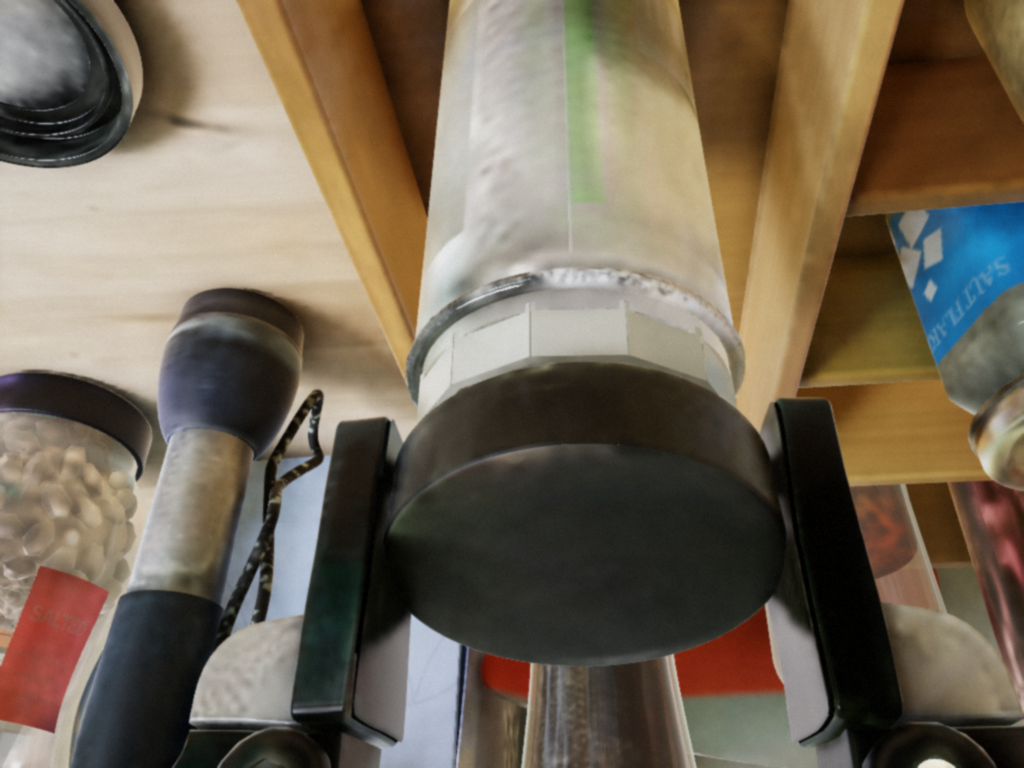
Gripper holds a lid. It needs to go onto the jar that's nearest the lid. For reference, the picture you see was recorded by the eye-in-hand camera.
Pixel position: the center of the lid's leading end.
(580, 496)

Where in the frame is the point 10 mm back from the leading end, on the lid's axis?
(582, 560)

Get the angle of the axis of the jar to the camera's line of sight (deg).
61°

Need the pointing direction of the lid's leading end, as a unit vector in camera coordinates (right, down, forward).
[0.02, -0.71, 0.71]

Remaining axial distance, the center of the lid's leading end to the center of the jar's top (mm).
7.3 mm

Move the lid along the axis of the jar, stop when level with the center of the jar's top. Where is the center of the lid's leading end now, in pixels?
(578, 448)

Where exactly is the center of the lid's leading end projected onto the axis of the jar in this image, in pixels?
(577, 494)

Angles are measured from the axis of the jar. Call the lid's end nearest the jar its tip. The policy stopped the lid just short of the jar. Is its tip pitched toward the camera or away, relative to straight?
Its tip is pitched away from the camera.

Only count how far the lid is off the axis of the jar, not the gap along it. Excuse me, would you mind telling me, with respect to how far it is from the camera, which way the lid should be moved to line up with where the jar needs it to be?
Nearer the camera

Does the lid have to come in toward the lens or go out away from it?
in
